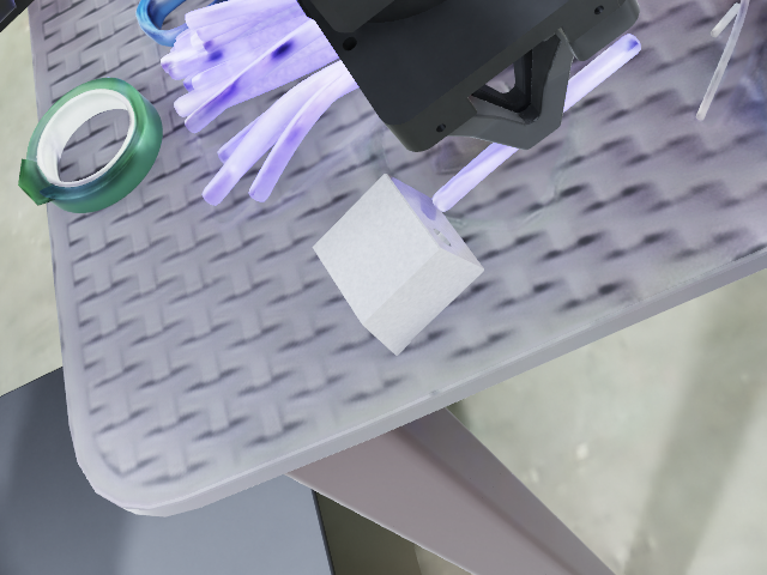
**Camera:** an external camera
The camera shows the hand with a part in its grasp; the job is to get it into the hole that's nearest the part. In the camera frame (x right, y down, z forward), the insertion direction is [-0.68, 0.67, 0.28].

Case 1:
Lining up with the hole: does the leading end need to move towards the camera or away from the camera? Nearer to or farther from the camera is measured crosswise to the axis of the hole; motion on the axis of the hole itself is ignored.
Towards

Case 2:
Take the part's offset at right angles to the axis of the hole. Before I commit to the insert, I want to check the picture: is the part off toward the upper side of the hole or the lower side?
It's off toward the upper side in the picture.

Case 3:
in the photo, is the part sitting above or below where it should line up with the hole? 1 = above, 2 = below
1

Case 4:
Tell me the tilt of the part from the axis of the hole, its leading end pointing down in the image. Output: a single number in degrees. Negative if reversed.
-5

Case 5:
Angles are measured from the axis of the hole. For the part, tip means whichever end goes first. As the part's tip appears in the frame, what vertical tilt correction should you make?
Tip tilted down

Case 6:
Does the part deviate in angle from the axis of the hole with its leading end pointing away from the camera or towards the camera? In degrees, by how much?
4° towards

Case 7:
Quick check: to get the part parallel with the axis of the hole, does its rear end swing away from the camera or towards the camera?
Towards

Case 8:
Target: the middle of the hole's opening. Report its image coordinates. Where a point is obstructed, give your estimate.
(442, 237)

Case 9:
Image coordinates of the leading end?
(436, 206)

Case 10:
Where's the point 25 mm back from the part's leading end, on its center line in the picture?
(495, 157)

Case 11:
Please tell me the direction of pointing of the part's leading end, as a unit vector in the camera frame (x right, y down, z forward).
[-0.75, 0.62, 0.21]

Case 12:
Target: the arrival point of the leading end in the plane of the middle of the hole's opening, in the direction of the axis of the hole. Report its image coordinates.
(425, 216)
